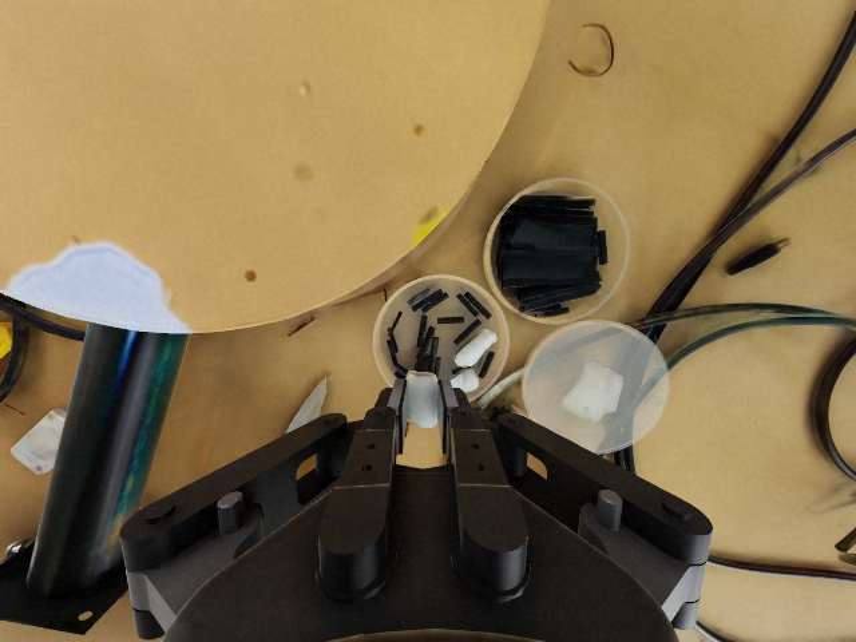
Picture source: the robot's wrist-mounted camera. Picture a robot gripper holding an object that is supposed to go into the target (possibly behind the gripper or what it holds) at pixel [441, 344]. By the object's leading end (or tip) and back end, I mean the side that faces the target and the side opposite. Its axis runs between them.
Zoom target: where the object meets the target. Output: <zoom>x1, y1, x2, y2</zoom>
<zoom>230, 170, 560, 500</zoom>
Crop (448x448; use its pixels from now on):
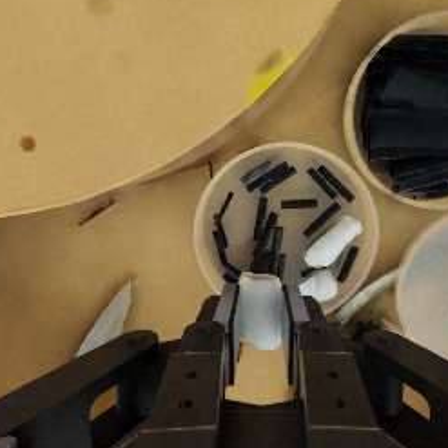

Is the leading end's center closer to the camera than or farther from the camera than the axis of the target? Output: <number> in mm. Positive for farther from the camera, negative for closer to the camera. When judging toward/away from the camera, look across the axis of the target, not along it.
22

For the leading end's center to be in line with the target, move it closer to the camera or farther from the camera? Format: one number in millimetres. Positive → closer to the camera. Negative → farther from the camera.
22

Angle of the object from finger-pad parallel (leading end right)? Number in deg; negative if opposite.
0

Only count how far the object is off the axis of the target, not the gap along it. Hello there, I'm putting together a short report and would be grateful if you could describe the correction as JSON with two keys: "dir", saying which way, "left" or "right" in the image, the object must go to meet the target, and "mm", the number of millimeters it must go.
{"dir": "right", "mm": 15}

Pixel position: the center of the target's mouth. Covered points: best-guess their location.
(286, 236)

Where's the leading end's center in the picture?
(260, 307)

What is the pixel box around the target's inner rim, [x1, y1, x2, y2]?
[196, 145, 375, 320]

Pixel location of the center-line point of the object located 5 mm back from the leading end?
(260, 312)

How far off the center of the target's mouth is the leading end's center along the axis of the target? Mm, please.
Can't tell exactly when looking along the axis: about 20 to 39 mm. A side view would settle it.

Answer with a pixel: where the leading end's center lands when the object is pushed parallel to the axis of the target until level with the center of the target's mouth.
(260, 283)
